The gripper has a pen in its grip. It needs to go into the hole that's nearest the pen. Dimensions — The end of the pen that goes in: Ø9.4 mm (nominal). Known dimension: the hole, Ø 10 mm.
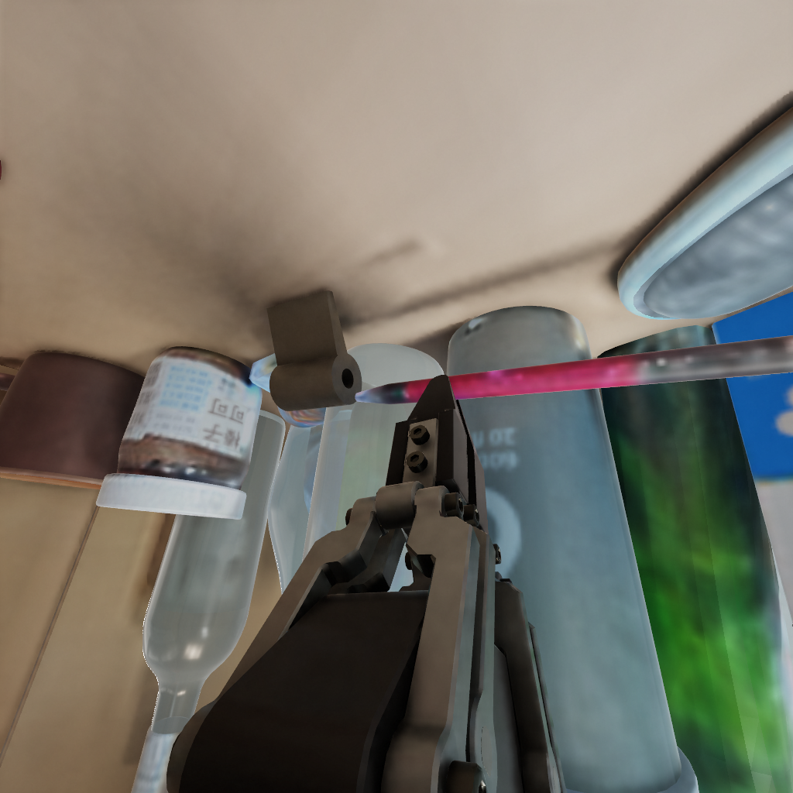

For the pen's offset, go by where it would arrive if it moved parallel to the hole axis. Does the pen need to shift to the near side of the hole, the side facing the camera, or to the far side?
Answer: far
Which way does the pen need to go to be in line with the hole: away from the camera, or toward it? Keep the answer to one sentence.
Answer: It needs to go away from the camera.
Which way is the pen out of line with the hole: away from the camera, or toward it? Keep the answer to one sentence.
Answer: It is out of line toward the camera.
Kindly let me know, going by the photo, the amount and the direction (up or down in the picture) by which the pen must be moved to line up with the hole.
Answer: Up, 10 mm
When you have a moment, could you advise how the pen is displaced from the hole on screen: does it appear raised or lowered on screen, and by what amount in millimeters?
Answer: Lowered, 10 mm
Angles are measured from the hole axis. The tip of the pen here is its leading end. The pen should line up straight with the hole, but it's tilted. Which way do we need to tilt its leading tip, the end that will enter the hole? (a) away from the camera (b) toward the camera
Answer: b
